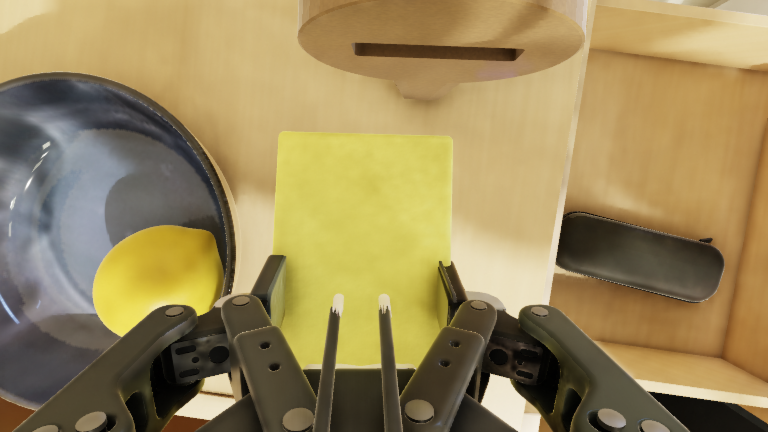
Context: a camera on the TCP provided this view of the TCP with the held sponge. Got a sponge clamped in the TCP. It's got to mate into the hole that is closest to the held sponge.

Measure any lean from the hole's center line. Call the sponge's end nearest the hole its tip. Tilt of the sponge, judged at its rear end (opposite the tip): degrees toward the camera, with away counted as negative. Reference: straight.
7°
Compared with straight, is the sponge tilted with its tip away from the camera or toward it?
It's tilted with its tip away from the camera.
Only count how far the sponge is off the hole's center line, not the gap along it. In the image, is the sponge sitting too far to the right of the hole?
No
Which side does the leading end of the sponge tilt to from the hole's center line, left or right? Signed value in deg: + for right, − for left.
-1
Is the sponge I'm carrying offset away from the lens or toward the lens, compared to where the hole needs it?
It's offset toward the lens.
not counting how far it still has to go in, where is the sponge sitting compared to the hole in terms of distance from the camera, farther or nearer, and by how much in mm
nearer, 6.9 mm
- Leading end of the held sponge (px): (366, 137)
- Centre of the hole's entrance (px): (436, 52)
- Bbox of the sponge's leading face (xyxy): [278, 129, 453, 144]
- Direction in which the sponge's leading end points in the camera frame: [0.03, -1.00, 0.07]
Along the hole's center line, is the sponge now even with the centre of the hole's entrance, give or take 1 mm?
No
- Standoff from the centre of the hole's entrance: 38.3 mm
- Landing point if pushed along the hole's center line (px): (370, 45)
